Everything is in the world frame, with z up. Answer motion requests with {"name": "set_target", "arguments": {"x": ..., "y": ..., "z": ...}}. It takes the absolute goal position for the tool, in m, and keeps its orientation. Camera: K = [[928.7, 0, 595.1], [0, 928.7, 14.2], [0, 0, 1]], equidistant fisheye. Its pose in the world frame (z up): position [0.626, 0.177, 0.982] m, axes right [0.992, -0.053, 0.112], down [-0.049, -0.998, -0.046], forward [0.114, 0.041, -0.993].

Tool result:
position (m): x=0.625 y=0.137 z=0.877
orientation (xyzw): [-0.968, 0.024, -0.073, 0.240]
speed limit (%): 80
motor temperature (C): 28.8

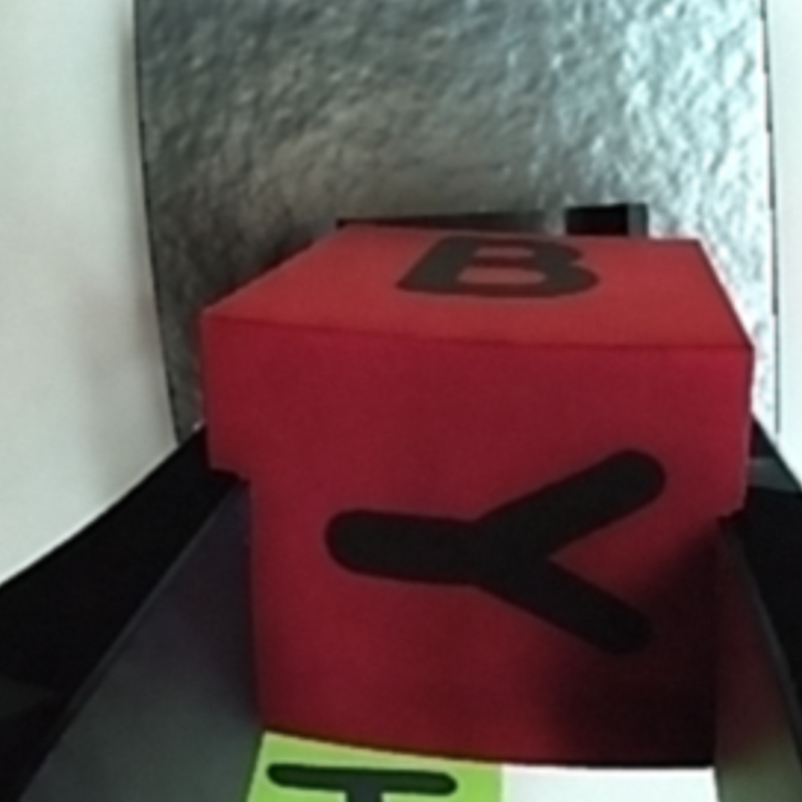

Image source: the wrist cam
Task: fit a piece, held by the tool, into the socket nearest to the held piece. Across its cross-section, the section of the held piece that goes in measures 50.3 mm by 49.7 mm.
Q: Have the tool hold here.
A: {"name": "set_target", "arguments": {"x": 0.625, "y": 0.137, "z": 0.877}}
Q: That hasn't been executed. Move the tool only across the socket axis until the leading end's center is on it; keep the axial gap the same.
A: {"name": "set_target", "arguments": {"x": 0.621, "y": 0.138, "z": 0.877}}
